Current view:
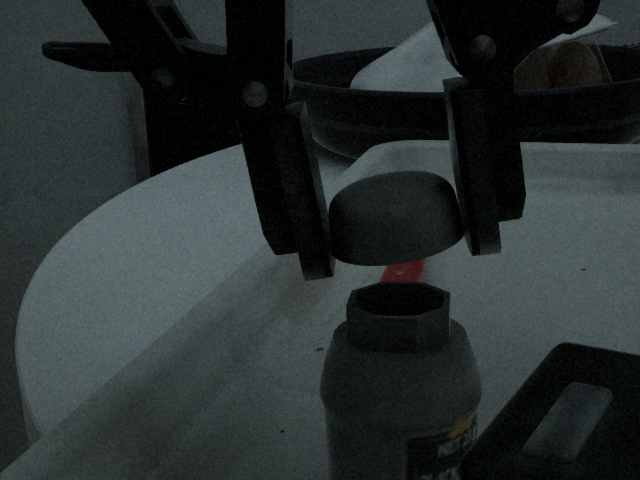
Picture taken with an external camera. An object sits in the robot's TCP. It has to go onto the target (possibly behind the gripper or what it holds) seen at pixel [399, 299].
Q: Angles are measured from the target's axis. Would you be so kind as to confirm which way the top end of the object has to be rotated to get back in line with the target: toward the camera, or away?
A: Away

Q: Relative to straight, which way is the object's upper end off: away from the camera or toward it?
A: Its upper end is off toward the camera.

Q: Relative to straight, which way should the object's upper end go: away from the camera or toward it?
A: Its upper end should go away from the camera.

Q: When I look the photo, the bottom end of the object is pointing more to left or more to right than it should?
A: right

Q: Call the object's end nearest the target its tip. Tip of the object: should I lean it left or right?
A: Left.

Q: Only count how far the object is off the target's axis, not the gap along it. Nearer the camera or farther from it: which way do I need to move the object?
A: Nearer the camera.

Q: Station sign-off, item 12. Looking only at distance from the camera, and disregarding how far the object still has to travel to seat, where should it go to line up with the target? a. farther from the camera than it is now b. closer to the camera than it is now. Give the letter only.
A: b
